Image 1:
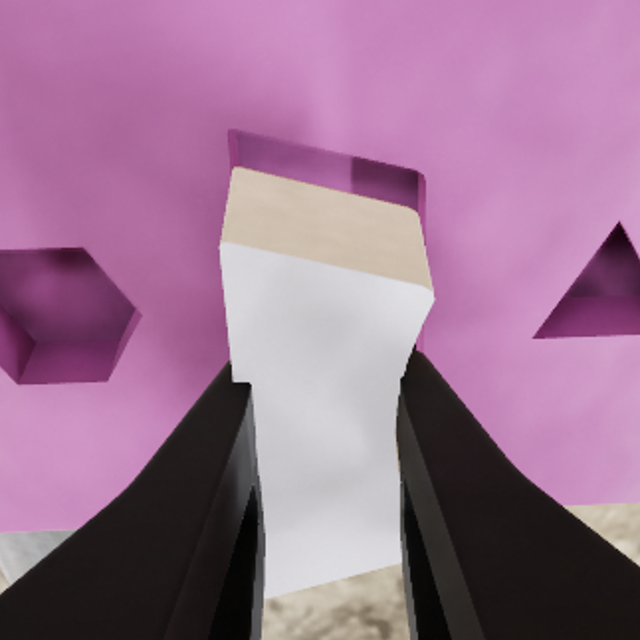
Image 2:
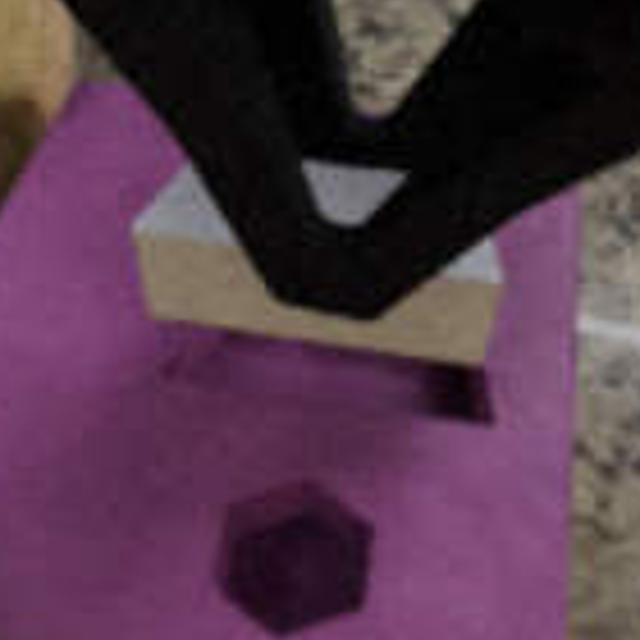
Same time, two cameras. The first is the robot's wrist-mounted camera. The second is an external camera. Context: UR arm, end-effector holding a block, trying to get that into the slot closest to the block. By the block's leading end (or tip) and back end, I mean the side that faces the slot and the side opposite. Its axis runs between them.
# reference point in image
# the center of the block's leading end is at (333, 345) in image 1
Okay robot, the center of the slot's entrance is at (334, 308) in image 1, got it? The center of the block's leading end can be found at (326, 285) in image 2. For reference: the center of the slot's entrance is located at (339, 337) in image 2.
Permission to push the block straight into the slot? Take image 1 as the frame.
Not yet. Move the block 2.1 mm farther from the camera. Then push it straight in.

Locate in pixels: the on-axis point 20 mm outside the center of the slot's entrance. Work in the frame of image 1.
(336, 397)

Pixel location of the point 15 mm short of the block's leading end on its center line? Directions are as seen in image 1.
(335, 420)

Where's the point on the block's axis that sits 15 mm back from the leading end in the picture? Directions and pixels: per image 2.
(327, 213)

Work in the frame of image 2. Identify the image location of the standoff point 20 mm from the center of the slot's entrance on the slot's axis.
(341, 251)

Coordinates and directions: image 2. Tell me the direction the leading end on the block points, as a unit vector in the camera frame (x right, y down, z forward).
[-0.15, 0.56, 0.82]

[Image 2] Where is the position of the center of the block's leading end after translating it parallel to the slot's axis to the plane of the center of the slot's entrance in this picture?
(325, 336)

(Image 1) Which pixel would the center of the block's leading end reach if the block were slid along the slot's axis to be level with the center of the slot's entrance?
(332, 295)
